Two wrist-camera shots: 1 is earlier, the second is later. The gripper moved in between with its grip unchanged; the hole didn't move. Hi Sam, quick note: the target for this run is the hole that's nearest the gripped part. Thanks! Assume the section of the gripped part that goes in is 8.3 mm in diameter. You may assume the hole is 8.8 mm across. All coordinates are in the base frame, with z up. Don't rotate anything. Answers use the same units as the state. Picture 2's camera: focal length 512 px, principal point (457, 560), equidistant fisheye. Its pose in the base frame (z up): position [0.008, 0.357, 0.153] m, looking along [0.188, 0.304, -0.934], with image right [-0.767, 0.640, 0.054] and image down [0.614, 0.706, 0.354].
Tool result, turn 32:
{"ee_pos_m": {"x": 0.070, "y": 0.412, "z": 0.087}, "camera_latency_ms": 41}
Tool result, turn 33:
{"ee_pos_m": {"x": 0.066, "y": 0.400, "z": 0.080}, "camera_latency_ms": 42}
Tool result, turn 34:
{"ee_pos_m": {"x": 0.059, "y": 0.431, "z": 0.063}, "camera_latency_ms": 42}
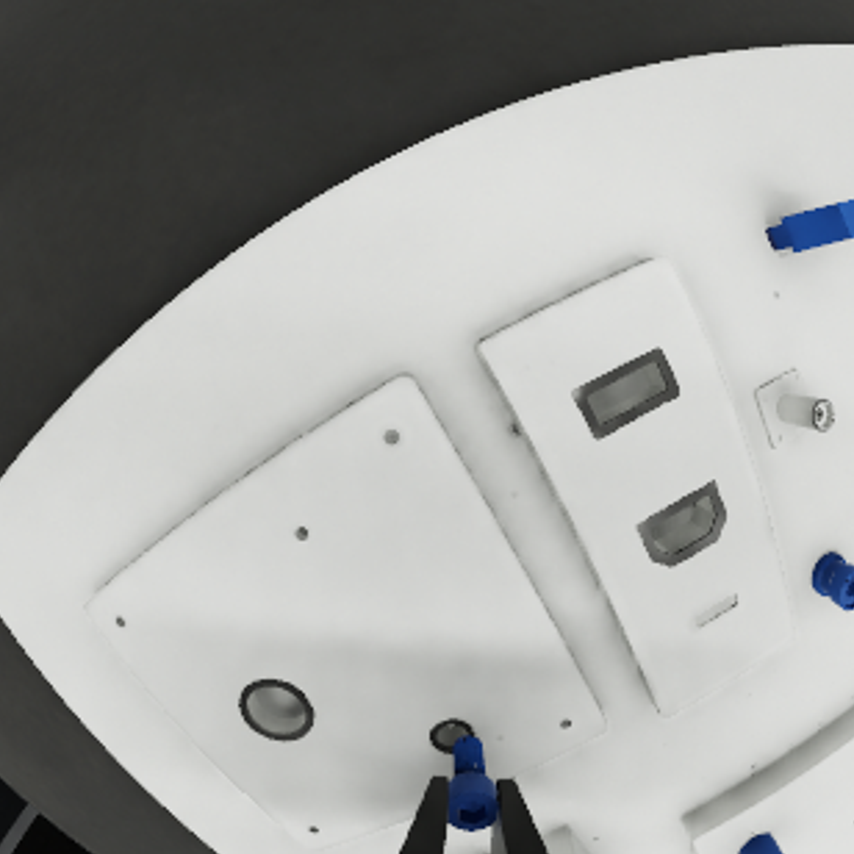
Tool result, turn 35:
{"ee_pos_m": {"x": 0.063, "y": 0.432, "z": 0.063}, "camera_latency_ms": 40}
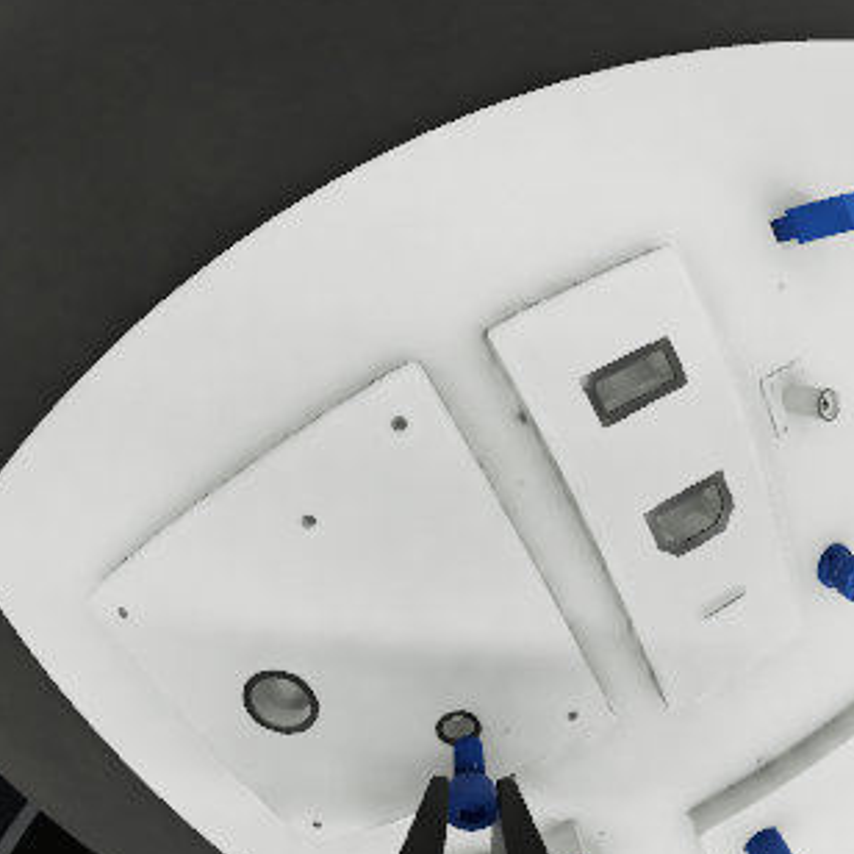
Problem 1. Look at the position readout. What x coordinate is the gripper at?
0.063
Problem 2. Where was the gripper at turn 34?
{"x": 0.059, "y": 0.431, "z": 0.063}
